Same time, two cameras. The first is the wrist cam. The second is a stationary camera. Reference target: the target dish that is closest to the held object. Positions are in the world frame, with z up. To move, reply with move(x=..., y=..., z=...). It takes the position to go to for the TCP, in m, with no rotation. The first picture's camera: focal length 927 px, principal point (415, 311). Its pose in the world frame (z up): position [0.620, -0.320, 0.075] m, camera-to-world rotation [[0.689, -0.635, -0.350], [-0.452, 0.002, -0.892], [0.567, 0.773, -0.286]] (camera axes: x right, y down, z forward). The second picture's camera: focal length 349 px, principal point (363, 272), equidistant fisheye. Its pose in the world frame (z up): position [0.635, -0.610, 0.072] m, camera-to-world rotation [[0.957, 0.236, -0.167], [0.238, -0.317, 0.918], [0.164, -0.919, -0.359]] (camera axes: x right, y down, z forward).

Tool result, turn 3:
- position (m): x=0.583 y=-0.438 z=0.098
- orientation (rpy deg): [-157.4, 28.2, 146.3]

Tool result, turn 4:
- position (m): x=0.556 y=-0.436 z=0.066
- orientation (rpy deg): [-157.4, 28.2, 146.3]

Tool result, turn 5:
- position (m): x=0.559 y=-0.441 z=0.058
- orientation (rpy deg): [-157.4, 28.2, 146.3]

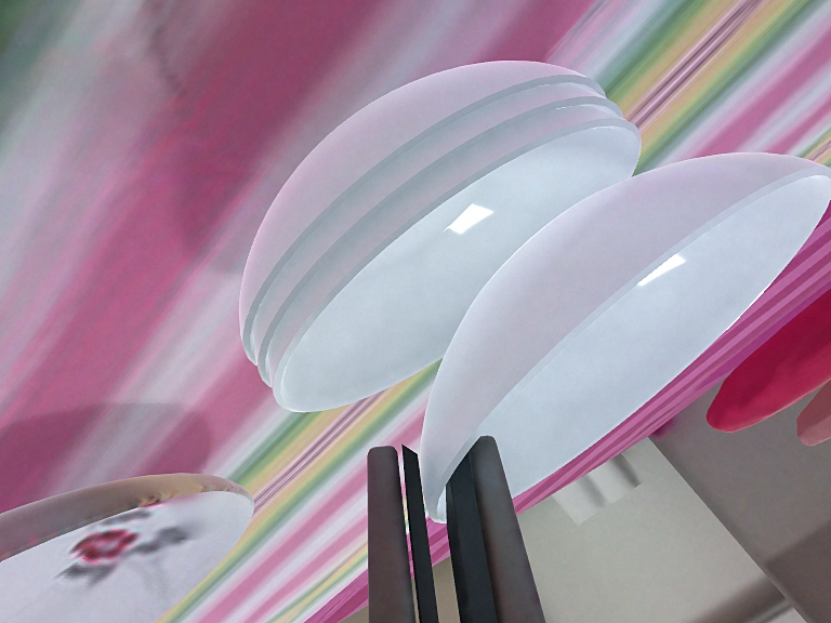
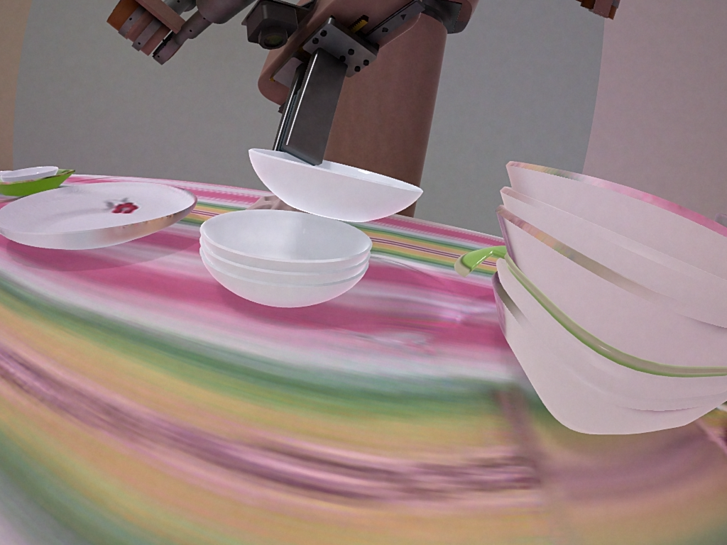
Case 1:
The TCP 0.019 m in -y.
move(x=0.559, y=-0.460, z=0.058)
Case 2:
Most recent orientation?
[-157.4, 28.2, 146.3]
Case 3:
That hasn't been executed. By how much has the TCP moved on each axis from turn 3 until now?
x=-0.024 y=-0.003 z=-0.040
